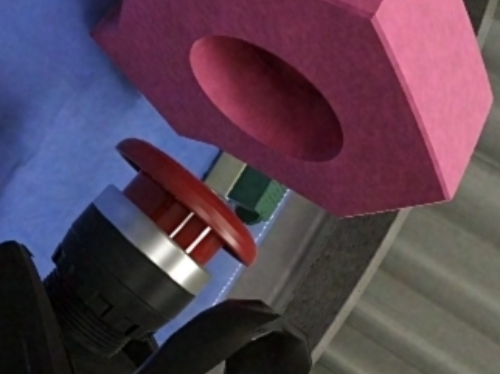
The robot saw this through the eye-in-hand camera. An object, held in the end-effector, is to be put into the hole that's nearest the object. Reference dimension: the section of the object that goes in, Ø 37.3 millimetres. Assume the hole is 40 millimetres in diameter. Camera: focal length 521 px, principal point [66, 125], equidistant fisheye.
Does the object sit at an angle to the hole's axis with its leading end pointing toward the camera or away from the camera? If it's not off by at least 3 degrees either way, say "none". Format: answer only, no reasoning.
Toward

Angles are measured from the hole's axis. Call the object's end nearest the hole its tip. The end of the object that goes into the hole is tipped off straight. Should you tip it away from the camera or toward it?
away

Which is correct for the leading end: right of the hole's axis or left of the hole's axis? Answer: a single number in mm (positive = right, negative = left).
0

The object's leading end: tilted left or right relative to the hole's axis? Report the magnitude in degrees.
Right, 3.9 degrees

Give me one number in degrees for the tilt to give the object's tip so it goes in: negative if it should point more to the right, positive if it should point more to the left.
+3.9°

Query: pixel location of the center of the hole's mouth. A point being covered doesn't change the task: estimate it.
[263, 103]

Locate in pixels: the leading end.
[201, 185]

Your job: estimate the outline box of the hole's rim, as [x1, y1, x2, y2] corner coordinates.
[190, 35, 343, 162]

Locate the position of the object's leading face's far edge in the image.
[198, 191]

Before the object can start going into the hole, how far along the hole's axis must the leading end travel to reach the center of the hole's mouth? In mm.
23 mm

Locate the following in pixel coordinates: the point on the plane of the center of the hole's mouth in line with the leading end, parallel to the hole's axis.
[262, 102]

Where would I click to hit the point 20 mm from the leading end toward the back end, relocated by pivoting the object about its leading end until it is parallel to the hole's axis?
[140, 262]

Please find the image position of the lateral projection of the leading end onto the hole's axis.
[202, 186]

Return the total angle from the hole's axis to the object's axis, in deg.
9.4 degrees
